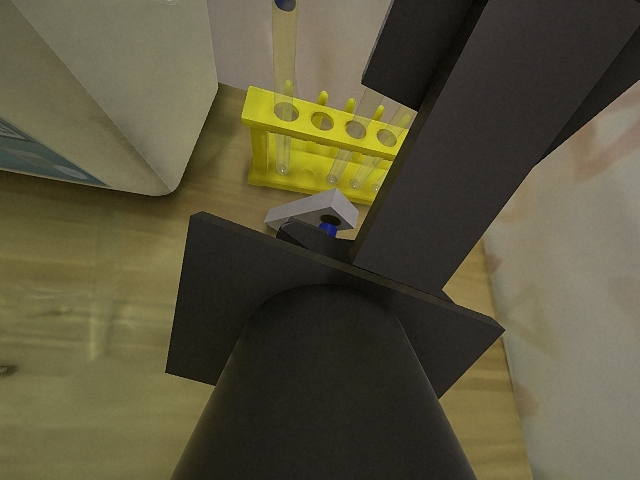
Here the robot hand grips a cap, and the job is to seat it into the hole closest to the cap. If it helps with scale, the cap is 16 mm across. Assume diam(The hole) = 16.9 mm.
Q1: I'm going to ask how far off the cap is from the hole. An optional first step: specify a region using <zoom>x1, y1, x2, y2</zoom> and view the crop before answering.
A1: <zoom>280, 170, 380, 270</zoom>
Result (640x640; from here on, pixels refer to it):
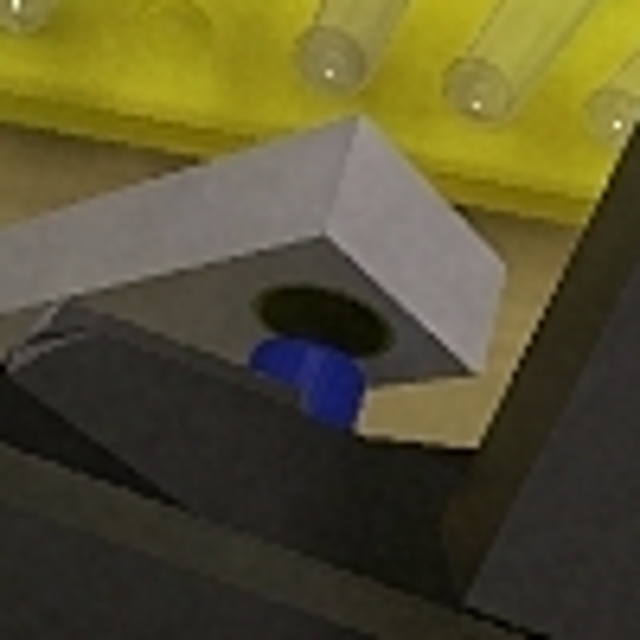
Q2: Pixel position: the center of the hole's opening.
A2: (322, 323)
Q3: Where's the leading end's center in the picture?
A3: (309, 364)
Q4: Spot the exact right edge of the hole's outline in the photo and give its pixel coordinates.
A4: (386, 341)
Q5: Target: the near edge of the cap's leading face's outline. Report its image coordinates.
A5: (316, 342)
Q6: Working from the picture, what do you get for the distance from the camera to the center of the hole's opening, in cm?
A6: 16.1 cm
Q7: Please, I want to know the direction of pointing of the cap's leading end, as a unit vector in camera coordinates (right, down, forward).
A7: [0.27, -0.92, 0.28]
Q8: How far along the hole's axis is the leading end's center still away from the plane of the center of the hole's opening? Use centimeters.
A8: 0.40 cm
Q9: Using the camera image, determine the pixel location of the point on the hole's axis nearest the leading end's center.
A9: (315, 350)
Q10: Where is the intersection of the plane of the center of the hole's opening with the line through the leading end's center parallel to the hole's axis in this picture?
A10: (317, 337)
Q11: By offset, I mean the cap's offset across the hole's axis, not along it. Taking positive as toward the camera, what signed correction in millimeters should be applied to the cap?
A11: +4.3 mm
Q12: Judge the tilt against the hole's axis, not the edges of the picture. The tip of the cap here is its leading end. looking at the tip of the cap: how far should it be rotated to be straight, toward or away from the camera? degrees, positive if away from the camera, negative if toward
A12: +5.1°
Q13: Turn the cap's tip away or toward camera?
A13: away
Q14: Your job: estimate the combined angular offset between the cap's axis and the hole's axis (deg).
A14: 5.1°
